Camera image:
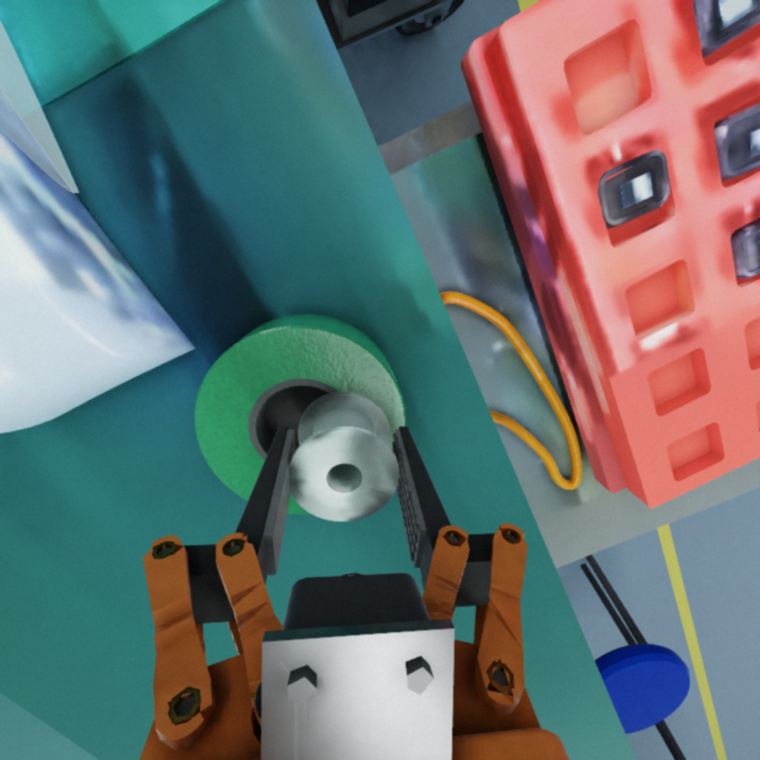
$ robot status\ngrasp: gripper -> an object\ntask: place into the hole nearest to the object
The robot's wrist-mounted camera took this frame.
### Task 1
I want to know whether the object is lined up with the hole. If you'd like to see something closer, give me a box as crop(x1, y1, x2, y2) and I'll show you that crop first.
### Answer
crop(210, 290, 510, 590)
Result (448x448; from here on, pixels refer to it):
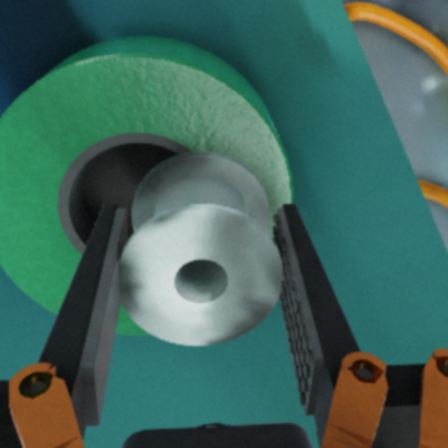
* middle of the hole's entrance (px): [140, 208]
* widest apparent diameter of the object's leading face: 136 px
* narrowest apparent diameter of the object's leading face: 117 px

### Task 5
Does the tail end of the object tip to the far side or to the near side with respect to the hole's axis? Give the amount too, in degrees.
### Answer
4° to the far side
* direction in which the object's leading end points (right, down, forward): [-0.09, -0.38, 0.92]
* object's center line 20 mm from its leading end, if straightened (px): [201, 240]
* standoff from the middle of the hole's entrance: 3.0 mm
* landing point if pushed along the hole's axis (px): [201, 209]
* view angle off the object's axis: 31°
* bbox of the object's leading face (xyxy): [133, 151, 268, 268]
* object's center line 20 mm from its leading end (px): [201, 244]

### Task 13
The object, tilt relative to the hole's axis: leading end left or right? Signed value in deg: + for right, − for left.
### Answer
0
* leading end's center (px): [201, 212]
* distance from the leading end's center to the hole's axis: 22.3 mm
